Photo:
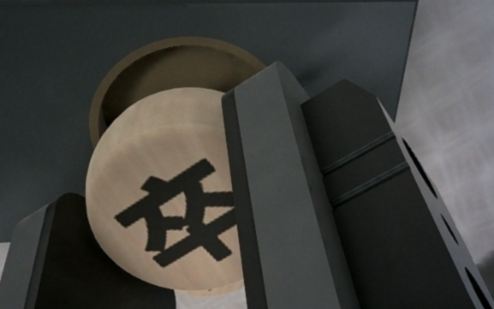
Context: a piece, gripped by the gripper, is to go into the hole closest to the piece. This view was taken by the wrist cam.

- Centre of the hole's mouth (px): (190, 129)
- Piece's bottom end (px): (193, 167)
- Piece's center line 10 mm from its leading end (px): (189, 215)
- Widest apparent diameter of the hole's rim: 182 px
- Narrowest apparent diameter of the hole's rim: 155 px
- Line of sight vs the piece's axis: 33°
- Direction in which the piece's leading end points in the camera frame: [0.02, -0.53, 0.85]
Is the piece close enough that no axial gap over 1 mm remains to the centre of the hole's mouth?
No
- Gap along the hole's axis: 10.5 mm
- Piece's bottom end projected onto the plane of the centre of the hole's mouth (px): (191, 123)
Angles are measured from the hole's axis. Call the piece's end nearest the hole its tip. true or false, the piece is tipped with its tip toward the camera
false
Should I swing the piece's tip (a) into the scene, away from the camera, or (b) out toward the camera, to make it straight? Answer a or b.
b
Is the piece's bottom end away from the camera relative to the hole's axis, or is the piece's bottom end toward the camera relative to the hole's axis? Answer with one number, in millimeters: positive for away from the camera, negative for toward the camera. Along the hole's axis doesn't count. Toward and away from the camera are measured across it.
-0.9
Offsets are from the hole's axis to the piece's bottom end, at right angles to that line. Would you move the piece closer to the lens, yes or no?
No
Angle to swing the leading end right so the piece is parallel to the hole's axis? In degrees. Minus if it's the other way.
-5
